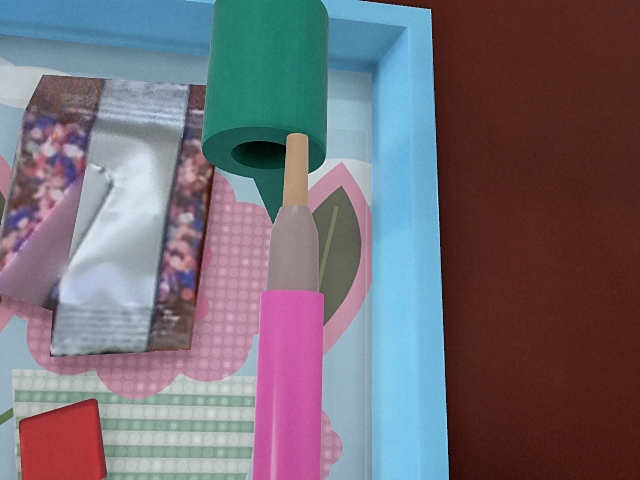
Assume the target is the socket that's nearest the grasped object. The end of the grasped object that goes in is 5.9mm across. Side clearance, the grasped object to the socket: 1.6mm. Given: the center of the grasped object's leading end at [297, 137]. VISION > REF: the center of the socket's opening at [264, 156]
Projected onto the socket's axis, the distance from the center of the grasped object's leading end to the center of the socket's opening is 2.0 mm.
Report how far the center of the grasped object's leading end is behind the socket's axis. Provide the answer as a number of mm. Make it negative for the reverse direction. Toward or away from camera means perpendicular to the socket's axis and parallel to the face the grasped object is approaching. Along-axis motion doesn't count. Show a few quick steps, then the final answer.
Leading end at [297, 137], socket at [264, 156]
Gap along the axis ≈ 2.0 mm
Pushed straight in, it lands at [298, 122]
Its miss has a component of 35.0 px toward the viewer
Scale that way ≈ 3.47 px/mm
Offset = 35.0 / 3.47 = 10.1 mm
Answer: -10.1
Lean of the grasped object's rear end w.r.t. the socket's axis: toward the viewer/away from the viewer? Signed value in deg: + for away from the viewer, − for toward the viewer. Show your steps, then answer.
If it were straight, the grasped object would be seen about 63° from end-on
It's seen about 66° from end-on
Its rear end leans 66 - 63 = 3° away from the viewer, so its leading end points toward the viewer
Answer: 3
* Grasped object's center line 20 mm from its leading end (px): [292, 303]
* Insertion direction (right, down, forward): [0.02, -0.96, 0.28]
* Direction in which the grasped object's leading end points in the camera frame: [0.02, -0.98, 0.22]
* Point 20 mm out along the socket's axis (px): [256, 298]
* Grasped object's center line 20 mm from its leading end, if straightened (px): [291, 301]
